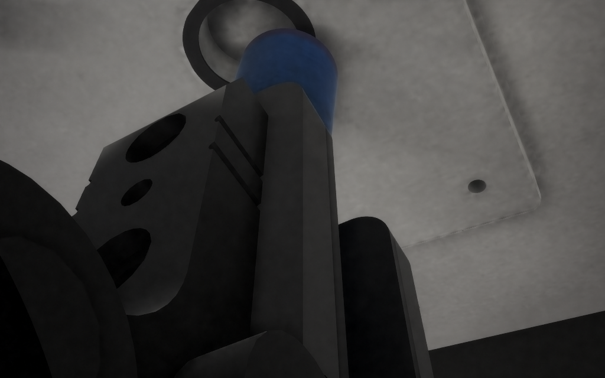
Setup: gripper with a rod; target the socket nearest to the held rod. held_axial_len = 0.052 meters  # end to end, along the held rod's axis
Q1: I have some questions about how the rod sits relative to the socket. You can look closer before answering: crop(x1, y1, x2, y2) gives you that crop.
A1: crop(110, 0, 470, 360)
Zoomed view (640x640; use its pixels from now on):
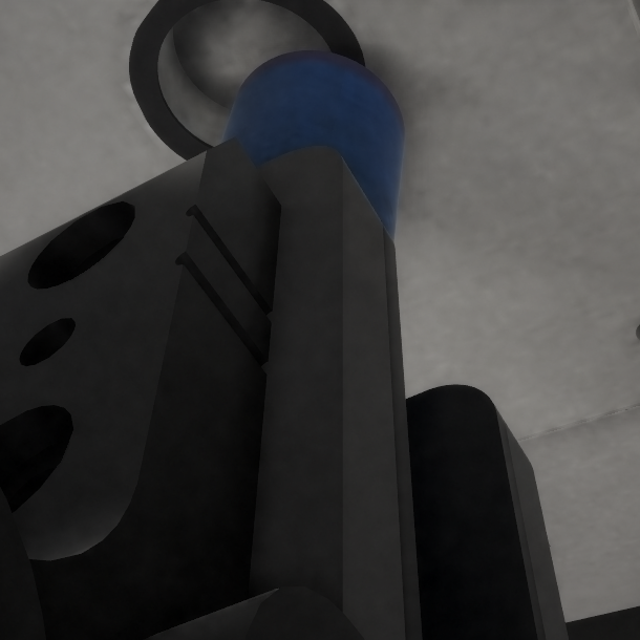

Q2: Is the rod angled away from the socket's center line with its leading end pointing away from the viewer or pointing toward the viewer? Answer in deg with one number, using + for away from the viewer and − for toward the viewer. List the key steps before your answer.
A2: If it were straight, the rod would be seen about 32° from end-on
It's seen about 32° from end-on
Its rear end leans 32 - 32 = 0°
Answer: 0

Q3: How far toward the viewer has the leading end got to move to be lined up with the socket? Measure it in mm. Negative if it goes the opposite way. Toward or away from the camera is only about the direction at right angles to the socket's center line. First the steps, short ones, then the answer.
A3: Leading end at [319, 128], socket at [247, 81]
Gap along the axis ≈ 4.8 mm
Pushed straight in, it lands at [324, 102]
Its miss has a component of 0.0 px away from the viewer
Scale that way ≈ 9.41 px/mm
Offset = 0.0 / 9.41 = 0.0 mm
Answer: 0.0

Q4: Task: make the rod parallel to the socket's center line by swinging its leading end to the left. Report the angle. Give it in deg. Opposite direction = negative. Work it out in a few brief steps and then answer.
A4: Leading end at [319, 128]
10 mm back along its center line: [305, 191]
If it were straight, that would be at [307, 190]
The difference has a component of 2.2 px to the left
At about 11.89 px/mm, that's 2.2 / 11.89 = 0.2 mm
Its rear end leans asin(0.2 / 10) = 1° that way, so its leading end points to the right
Answer: 1

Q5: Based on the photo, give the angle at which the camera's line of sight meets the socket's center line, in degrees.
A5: 30

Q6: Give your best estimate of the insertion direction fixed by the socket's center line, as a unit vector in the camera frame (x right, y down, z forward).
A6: [0.08, -0.66, 0.75]

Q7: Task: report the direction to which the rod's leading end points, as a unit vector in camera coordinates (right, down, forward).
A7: [0.10, -0.66, 0.74]
